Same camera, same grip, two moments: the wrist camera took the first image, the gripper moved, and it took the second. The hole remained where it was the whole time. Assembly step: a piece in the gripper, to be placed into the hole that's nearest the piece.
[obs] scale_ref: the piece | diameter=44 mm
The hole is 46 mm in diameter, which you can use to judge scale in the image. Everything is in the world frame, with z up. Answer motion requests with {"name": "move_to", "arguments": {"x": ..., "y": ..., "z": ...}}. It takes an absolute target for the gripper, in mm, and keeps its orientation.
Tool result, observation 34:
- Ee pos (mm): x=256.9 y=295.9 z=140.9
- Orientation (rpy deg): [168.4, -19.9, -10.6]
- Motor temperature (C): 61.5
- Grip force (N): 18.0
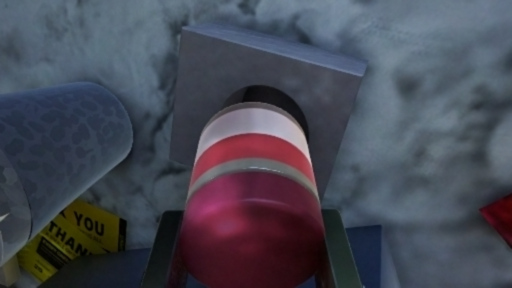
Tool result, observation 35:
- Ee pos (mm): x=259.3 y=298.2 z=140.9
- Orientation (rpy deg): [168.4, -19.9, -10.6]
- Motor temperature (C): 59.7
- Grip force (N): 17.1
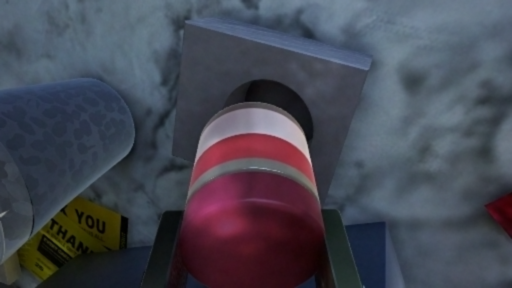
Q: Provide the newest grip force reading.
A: 17.1 N
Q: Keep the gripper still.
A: {"name": "move_to", "arguments": {"x": 259.3, "y": 298.2, "z": 140.9}}
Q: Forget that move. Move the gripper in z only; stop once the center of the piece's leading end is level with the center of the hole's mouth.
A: {"name": "move_to", "arguments": {"x": 259.3, "y": 298.2, "z": 117.3}}
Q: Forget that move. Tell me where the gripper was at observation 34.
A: x=256.9 y=295.9 z=140.9
